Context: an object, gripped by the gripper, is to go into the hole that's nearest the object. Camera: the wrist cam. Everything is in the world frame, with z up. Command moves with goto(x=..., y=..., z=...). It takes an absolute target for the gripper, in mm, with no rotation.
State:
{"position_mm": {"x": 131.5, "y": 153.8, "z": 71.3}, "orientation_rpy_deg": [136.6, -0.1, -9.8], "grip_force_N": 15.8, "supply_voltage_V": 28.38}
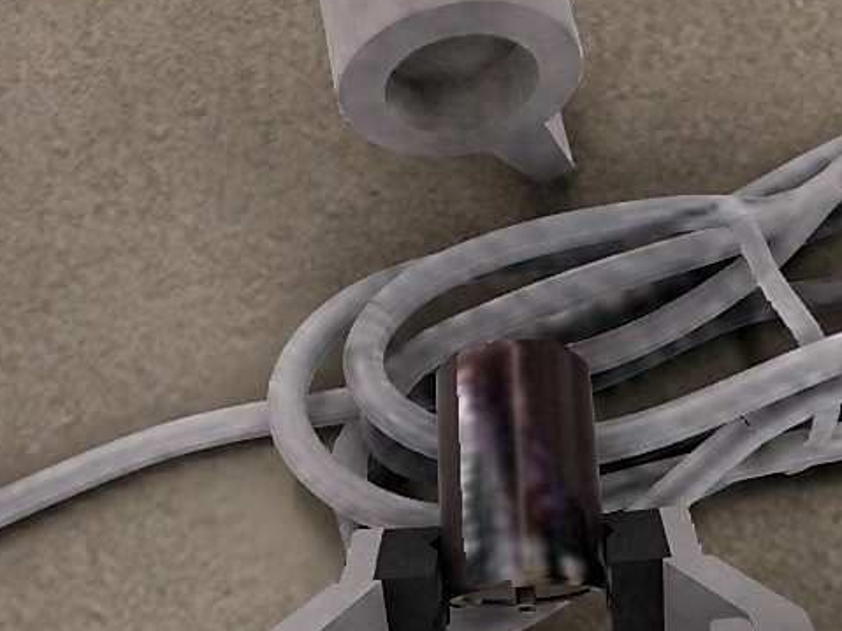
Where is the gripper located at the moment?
{"x": 131.5, "y": 153.8, "z": 71.3}

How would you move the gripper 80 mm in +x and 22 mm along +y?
goto(x=211.5, y=175.8, z=71.3)
